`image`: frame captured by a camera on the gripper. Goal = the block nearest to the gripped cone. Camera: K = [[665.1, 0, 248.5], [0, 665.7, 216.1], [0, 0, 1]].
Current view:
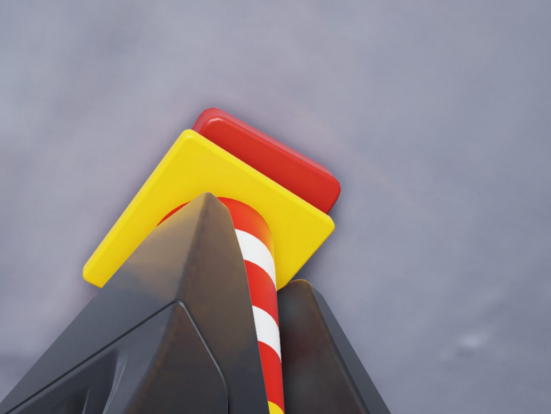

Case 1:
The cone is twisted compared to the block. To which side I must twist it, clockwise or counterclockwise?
Counterclockwise
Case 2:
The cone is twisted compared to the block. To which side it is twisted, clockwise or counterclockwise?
Clockwise
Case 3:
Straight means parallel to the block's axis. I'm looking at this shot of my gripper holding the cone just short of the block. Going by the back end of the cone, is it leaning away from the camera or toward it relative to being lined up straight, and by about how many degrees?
Away from the camera, 7°
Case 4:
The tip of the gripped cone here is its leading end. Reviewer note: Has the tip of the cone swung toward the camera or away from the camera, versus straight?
The tip has swung 7° toward the camera.
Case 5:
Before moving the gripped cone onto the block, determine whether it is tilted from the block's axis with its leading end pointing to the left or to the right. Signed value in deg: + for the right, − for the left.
2
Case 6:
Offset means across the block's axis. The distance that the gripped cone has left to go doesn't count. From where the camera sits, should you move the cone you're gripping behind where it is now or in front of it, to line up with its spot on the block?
Behind
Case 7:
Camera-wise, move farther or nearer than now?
Farther
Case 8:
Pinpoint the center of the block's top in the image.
(213, 262)
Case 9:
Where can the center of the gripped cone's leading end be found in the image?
(209, 243)
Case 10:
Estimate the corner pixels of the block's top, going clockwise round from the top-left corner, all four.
(208, 111), (346, 184), (217, 388), (83, 338)
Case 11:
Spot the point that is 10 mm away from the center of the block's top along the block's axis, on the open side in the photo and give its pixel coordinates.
(221, 291)
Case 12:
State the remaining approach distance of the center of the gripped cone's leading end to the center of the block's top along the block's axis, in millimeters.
5 mm
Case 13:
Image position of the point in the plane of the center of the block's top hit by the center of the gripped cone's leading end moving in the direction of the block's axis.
(205, 231)
